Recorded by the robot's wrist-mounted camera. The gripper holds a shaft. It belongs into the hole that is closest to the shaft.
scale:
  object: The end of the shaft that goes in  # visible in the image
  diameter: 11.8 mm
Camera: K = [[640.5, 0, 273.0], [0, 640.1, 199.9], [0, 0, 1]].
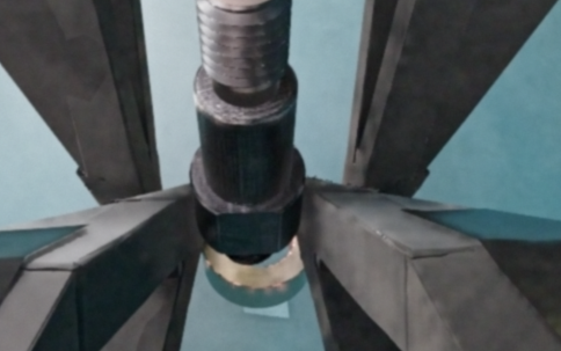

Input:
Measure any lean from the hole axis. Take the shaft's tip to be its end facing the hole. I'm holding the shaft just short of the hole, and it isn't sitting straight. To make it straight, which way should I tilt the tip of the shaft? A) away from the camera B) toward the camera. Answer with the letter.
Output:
B

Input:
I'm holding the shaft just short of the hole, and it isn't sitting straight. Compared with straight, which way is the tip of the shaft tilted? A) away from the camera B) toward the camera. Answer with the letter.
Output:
A

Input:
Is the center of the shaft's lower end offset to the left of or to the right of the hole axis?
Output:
Left

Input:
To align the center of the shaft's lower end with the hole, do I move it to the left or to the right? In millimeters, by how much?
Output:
Right, 2.2 mm

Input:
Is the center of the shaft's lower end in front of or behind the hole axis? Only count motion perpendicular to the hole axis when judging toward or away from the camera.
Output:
In front

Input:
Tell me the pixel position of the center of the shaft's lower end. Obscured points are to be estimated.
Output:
[248, 242]

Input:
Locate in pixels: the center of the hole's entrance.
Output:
[258, 235]

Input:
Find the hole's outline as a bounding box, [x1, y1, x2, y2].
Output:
[222, 206, 293, 267]

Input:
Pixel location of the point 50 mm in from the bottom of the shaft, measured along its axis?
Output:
[244, 74]

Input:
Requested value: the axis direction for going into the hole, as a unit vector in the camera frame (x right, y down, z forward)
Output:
[-0.04, 0.56, 0.83]

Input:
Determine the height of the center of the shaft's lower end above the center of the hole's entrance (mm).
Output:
4.3 mm
